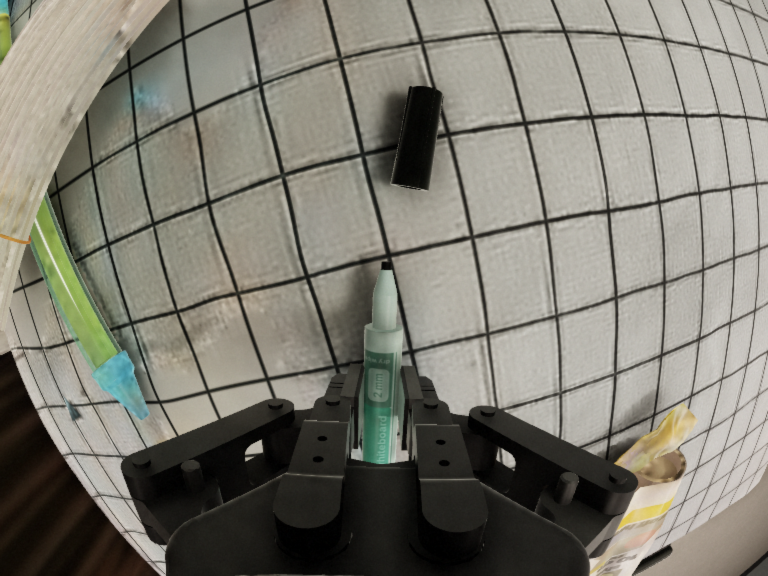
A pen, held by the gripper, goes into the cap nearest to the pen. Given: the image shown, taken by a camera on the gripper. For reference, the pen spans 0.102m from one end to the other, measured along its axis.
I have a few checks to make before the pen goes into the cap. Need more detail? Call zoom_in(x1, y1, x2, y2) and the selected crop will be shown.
zoom_in(310, 130, 500, 320)
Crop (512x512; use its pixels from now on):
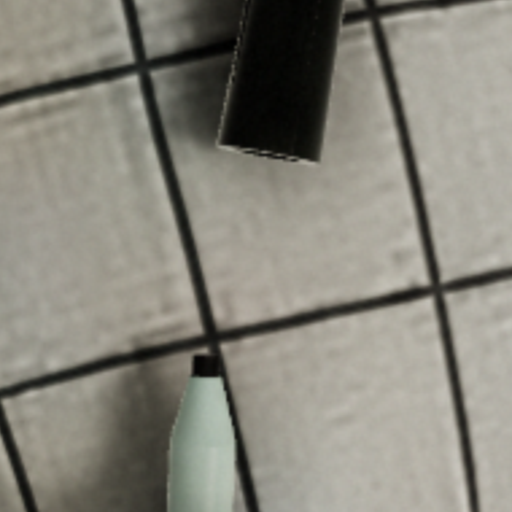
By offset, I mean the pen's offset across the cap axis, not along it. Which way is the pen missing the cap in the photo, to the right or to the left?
It's missing it to the left.
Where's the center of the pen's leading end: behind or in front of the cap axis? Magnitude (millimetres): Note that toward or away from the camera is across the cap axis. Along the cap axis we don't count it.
Hard to tell from this view: probably between 19.0 mm in front and 9.0 mm behind. A closer look or another angle would help.
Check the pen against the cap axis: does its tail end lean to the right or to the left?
right
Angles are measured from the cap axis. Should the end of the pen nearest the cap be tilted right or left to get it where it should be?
right
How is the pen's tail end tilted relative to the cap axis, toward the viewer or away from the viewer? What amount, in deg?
toward, 4 deg
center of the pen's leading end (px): (205, 355)
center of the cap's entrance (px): (268, 155)
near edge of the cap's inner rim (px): (269, 153)
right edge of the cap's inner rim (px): (302, 161)
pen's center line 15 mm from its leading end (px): (202, 453)
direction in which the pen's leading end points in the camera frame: [0.04, -0.99, -0.16]
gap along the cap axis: 31.0 mm
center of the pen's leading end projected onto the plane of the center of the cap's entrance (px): (242, 150)
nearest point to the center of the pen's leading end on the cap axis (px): (232, 357)
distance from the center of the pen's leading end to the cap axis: 4.6 mm
